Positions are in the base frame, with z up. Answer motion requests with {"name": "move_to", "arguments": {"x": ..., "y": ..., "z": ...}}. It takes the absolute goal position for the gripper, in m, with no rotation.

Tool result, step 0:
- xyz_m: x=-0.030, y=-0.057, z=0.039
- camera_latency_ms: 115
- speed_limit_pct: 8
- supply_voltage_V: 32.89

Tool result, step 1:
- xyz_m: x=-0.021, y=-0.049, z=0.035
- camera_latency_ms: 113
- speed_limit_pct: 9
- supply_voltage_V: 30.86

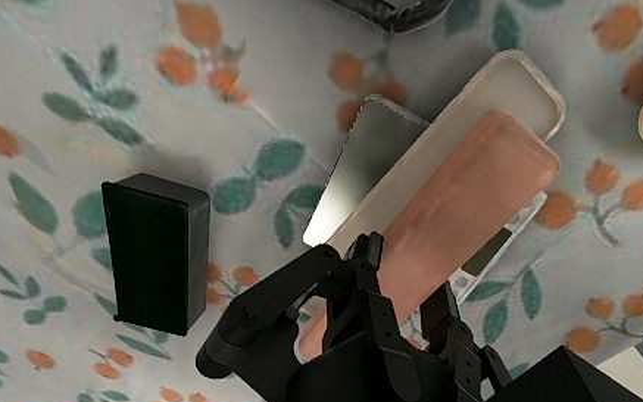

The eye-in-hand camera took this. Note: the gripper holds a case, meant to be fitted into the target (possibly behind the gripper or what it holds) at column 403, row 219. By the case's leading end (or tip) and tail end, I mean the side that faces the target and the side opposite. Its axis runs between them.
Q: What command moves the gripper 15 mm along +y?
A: {"name": "move_to", "arguments": {"x": -0.021, "y": -0.034, "z": 0.035}}
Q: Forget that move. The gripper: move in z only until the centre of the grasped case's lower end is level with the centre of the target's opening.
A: {"name": "move_to", "arguments": {"x": -0.021, "y": -0.049, "z": 0.031}}
